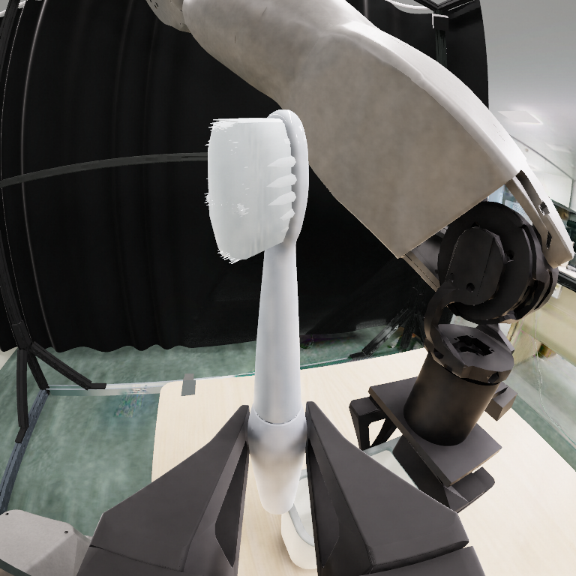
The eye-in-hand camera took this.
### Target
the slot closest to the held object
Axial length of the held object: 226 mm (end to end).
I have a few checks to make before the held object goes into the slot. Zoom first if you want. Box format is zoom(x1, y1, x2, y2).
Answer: zoom(190, 366, 400, 576)
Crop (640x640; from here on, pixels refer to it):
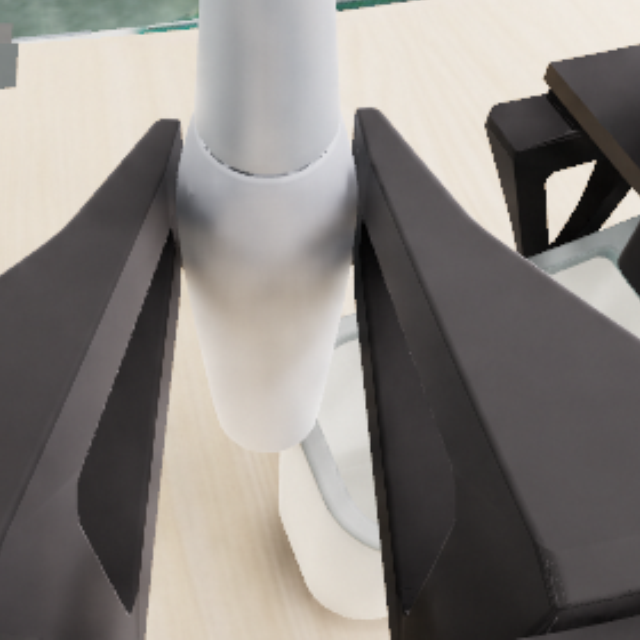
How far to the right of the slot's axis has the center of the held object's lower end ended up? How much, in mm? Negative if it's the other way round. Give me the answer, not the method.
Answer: -29.4
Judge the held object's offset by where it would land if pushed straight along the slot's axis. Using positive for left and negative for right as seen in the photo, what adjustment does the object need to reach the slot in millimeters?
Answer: -29.4 mm
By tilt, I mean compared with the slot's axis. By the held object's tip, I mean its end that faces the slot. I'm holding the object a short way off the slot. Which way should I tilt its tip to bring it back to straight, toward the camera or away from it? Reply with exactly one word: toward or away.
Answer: toward
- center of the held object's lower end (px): (267, 409)
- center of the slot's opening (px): (383, 432)
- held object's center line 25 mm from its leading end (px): (267, 386)
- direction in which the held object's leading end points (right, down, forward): [-0.03, 0.82, 0.57]
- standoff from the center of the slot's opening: 11.2 mm
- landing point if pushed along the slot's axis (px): (266, 425)
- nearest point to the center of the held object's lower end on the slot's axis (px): (388, 415)
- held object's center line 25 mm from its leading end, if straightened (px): (269, 366)
